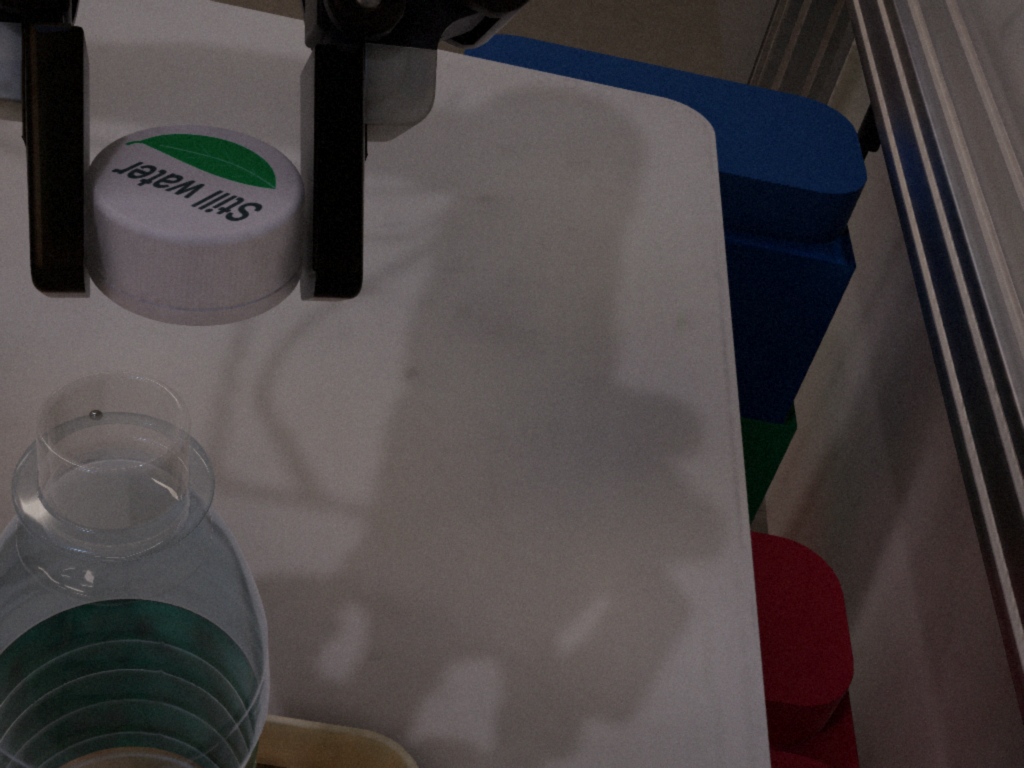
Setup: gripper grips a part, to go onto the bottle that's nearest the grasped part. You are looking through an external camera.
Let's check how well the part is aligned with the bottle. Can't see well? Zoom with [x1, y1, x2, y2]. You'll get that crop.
[0, 100, 560, 660]
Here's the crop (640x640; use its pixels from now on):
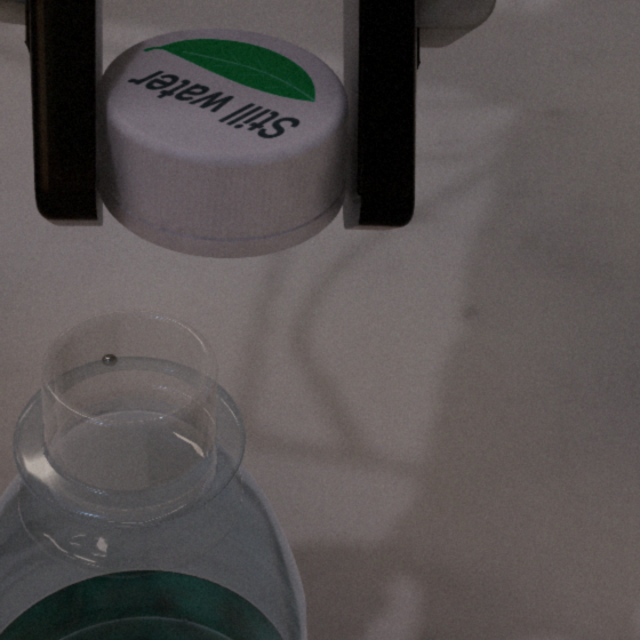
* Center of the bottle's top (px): (130, 364)
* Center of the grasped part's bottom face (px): (224, 183)
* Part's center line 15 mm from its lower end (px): (225, 90)
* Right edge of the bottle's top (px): (218, 365)
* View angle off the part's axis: 53°
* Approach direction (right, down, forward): [-0.19, 0.72, 0.66]
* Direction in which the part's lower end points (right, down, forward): [-0.17, 0.74, 0.65]
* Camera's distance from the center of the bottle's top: 23.1 cm
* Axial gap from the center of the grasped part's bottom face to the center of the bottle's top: 34.1 mm
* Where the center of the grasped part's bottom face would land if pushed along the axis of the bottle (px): (217, 359)
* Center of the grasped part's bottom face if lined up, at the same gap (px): (127, 185)

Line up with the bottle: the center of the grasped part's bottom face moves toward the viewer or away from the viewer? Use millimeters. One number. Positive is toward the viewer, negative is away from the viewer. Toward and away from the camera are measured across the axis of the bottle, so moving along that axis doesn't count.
1.1

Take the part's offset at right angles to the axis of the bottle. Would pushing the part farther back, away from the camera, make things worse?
Yes

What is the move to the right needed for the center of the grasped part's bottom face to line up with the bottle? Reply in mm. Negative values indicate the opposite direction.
-12.6

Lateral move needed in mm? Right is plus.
-12.6 mm

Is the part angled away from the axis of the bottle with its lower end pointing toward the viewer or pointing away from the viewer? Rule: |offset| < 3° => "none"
none
